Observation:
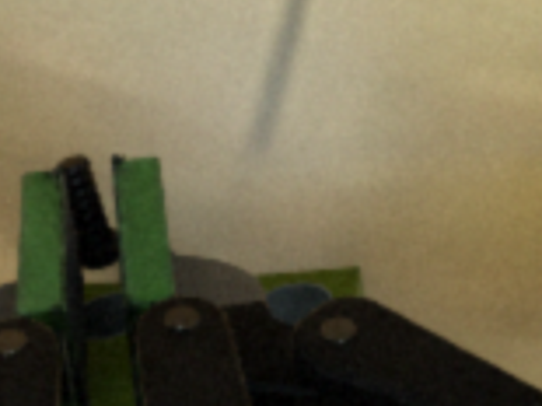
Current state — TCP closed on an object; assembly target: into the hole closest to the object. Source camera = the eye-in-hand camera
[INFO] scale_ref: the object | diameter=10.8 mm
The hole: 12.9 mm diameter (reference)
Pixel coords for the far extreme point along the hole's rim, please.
(102, 296)

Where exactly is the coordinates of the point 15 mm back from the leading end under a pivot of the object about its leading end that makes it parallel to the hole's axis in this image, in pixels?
(80, 188)

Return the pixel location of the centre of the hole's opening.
(107, 315)

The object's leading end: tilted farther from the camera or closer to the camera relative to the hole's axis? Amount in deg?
Closer, 5°

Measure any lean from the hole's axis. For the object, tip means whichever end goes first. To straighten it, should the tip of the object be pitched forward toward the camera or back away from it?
The tip should be pitched back away from the camera.

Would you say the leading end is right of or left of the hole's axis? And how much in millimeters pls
Right, 2 mm

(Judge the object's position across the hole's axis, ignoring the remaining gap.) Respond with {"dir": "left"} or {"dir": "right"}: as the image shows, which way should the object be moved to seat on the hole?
{"dir": "left"}

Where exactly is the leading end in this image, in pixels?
(103, 261)

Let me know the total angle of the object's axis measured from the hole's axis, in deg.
5°
